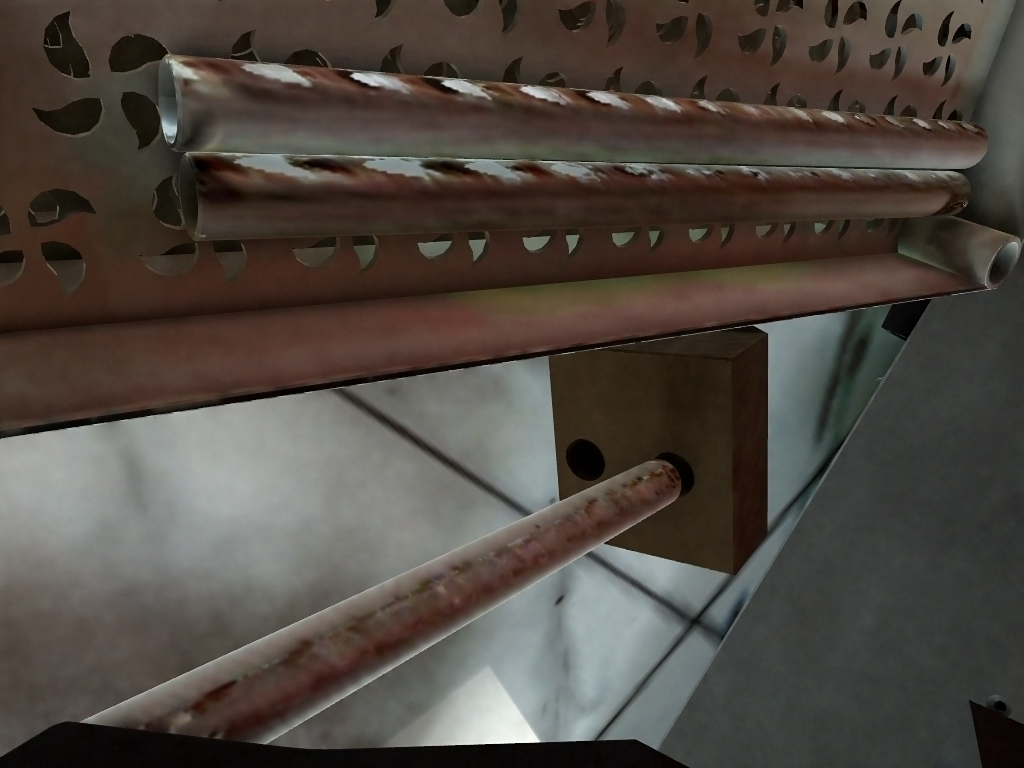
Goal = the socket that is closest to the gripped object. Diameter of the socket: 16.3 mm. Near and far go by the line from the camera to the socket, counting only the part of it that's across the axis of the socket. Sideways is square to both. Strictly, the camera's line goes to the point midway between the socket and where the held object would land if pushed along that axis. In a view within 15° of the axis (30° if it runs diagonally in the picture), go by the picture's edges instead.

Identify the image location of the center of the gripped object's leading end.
(659, 481)

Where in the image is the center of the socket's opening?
(671, 475)

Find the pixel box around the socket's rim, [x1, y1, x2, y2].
[649, 452, 694, 497]

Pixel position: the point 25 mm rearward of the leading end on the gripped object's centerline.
(625, 499)

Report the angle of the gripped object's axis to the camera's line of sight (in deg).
28

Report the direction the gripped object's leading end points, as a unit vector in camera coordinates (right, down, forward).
[0.56, -0.12, 0.82]

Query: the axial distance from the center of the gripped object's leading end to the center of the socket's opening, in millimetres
13

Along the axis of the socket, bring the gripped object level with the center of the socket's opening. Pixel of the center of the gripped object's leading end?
(676, 467)

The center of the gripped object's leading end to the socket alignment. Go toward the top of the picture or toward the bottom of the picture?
Down

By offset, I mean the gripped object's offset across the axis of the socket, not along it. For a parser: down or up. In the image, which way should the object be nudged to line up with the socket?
down

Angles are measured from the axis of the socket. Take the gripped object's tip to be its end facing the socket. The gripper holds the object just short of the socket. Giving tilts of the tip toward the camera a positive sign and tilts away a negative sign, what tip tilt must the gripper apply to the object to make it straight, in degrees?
+8°

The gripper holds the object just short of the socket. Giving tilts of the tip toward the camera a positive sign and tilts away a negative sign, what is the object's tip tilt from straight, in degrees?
-8°

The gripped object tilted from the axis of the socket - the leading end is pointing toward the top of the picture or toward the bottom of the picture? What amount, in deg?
6° down

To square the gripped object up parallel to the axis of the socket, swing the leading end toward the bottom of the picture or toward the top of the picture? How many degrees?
6° up

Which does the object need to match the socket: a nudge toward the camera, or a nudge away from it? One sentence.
It needs a nudge away from the camera.

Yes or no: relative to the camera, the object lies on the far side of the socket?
No
